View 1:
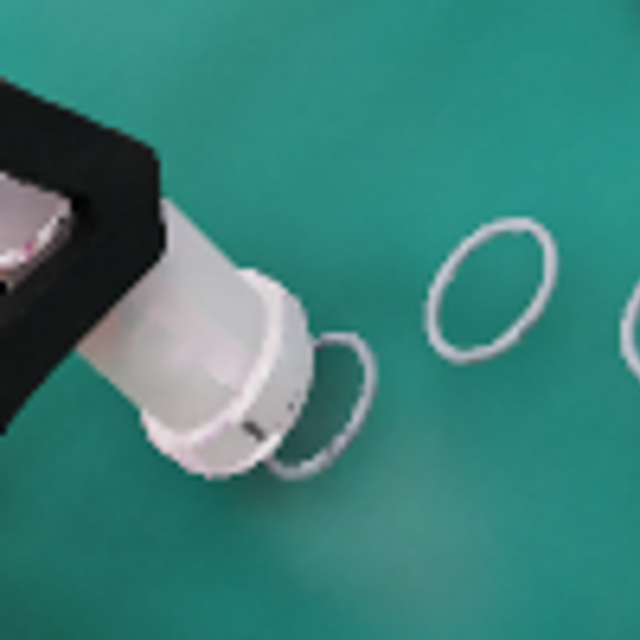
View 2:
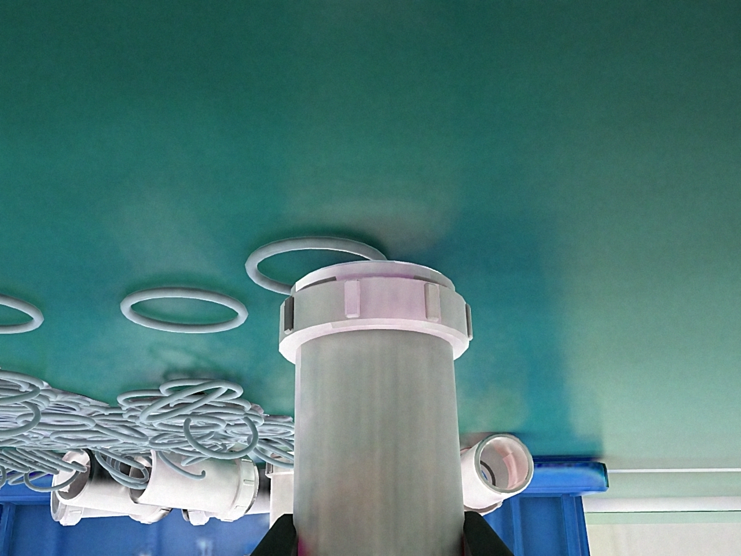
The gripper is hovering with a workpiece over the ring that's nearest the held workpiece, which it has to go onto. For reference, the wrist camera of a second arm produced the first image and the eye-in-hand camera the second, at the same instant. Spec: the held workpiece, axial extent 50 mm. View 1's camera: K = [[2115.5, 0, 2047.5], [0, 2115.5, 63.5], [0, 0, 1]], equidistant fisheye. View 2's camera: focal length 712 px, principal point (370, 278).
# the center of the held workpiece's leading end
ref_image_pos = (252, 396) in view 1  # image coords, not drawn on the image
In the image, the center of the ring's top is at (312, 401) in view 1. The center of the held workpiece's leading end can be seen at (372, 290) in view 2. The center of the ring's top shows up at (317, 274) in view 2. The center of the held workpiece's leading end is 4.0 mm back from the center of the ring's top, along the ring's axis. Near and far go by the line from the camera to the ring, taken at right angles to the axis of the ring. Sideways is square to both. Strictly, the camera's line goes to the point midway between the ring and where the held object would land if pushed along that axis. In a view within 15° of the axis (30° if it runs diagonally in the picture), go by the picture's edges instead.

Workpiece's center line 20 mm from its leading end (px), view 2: (375, 413)
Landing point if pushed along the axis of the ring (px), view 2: (372, 268)
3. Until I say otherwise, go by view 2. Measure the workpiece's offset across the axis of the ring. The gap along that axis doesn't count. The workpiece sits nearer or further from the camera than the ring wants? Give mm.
Nearer, 2.8 mm.
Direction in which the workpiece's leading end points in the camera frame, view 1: [0.04, 0.62, 0.78]
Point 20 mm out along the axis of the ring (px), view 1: (229, 323)
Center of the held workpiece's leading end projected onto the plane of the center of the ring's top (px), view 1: (268, 411)
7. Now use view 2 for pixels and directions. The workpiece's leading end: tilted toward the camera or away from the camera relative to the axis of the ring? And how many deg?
1 degree away
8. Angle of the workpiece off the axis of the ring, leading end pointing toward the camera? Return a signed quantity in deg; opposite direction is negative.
-1
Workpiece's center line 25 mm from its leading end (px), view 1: (146, 299)
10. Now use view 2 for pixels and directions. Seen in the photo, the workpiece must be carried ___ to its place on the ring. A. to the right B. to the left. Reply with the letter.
B
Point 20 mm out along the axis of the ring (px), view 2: (316, 392)
